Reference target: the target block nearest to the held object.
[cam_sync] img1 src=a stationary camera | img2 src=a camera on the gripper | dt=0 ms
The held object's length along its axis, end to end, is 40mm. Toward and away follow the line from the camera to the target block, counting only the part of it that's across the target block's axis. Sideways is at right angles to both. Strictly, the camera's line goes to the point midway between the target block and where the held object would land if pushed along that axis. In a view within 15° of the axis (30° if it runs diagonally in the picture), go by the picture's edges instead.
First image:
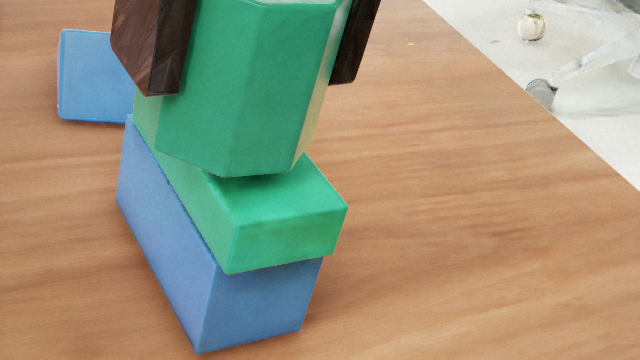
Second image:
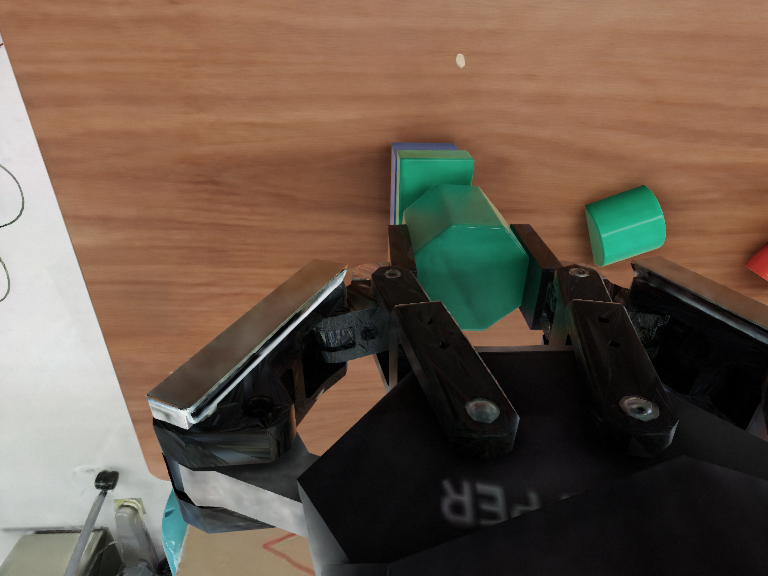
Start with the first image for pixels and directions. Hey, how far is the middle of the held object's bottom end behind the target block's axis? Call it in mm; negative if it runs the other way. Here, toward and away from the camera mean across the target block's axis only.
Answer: -6
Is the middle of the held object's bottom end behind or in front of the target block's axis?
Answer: in front
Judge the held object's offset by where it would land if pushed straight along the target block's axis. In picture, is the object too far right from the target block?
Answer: No
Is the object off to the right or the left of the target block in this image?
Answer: The left
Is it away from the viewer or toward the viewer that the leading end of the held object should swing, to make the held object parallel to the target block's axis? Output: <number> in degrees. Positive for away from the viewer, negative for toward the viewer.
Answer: 0.5
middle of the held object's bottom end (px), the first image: (223, 125)
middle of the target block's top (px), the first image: (238, 134)
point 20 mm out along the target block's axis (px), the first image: (254, 61)
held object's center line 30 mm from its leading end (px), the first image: (250, 6)
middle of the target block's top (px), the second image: (432, 233)
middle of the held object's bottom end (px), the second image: (450, 231)
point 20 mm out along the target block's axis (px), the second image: (439, 255)
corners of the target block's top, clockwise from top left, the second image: (399, 158), (475, 158), (460, 297), (395, 298)
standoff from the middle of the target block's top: 5 mm
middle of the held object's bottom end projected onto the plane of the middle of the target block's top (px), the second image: (448, 226)
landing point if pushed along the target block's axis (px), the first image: (219, 144)
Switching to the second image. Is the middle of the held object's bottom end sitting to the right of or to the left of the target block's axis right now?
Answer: right
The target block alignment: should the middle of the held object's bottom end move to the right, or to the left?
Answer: left
